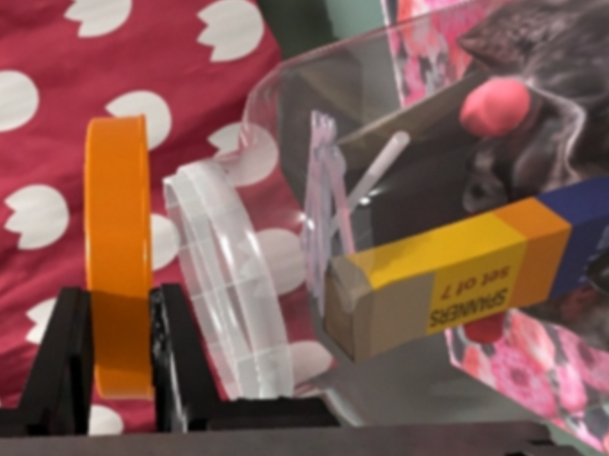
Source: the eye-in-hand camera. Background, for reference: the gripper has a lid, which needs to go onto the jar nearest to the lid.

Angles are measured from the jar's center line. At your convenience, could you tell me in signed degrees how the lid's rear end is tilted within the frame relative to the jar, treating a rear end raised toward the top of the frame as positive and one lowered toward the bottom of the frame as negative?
+16°
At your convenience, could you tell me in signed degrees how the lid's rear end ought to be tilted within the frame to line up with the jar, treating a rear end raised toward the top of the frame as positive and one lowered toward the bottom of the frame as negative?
-16°
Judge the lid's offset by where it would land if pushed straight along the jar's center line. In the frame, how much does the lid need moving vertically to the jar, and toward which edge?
21.0 mm, toward the bottom edge
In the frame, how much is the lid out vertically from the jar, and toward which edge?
21.0 mm, toward the top edge
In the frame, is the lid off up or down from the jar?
up
